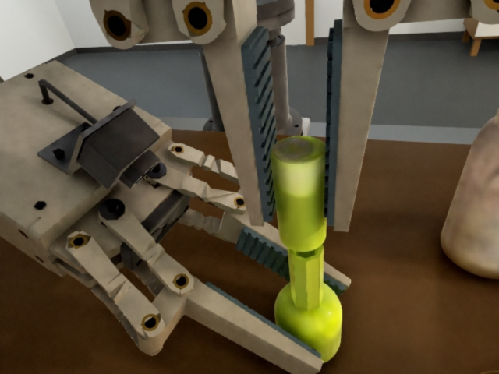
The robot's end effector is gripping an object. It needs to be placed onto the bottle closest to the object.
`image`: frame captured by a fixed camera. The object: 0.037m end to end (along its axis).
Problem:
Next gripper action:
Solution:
Move the object 0.9 mm to the right and 3.0 mm nearer to the camera. Then guide it straight on.
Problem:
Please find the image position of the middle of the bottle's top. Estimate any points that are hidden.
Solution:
(305, 246)
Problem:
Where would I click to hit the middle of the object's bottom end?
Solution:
(302, 235)
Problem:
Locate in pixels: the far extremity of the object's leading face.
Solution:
(302, 219)
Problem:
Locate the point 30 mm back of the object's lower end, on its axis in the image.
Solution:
(299, 167)
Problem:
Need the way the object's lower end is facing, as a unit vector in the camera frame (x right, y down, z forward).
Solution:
[0.13, 0.78, 0.61]
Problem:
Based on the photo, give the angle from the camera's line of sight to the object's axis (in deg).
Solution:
43 degrees
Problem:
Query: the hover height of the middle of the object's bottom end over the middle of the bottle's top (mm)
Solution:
2.9 mm
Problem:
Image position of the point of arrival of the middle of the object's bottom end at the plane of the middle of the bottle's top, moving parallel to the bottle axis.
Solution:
(302, 240)
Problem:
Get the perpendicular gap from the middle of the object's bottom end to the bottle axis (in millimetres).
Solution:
3.1 mm
